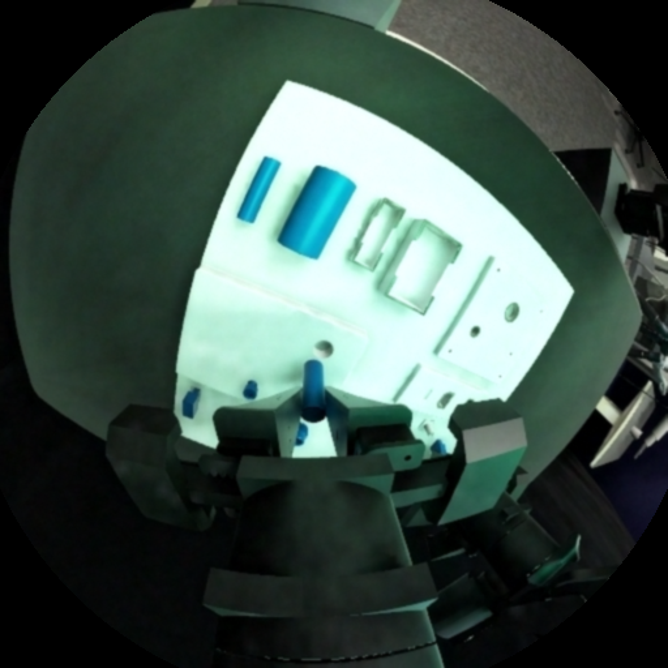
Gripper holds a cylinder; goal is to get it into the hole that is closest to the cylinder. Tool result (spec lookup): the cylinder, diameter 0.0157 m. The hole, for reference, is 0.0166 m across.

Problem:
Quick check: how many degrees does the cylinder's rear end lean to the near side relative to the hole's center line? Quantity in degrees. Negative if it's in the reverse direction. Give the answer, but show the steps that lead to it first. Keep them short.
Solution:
If it were straight, the cylinder would be seen about 33° from end-on
It's seen about 38° from end-on
Its rear end leans 38 - 33 = 5° to the far side, so its leading end points to the near side
Final answer: -5

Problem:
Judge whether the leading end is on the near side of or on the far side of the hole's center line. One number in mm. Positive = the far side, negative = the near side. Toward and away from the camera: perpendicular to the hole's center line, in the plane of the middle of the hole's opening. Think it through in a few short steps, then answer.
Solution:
Leading end at [313, 367], hole at [323, 349]
Gap along the axis ≈ 17.1 mm
Pushed straight in, it lands at [313, 356]
Its miss has a component of 5.8 px to the far side
Scale that way ≈ 1.05 px/mm
Offset = 5.8 / 1.05 = 5.5 mm
Final answer: 5.5

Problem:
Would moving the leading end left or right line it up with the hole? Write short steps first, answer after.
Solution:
Leading end at [313, 367], hole at [323, 349]
Gap along the axis ≈ 17.1 mm
Pushed straight in, it lands at [313, 356]
Its miss has a component of 10.3 px left
Scale that way ≈ 1.21 px/mm
Offset = 10.3 / 1.21 = 8.5 mm
Final answer: Right

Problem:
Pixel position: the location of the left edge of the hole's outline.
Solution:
[312, 350]

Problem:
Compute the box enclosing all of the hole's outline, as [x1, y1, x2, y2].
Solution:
[313, 340, 333, 358]

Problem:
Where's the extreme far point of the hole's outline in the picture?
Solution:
[323, 358]

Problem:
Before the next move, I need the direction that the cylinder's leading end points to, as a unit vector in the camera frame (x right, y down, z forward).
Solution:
[-0.06, -0.51, 0.85]

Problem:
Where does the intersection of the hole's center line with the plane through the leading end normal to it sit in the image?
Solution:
[324, 360]
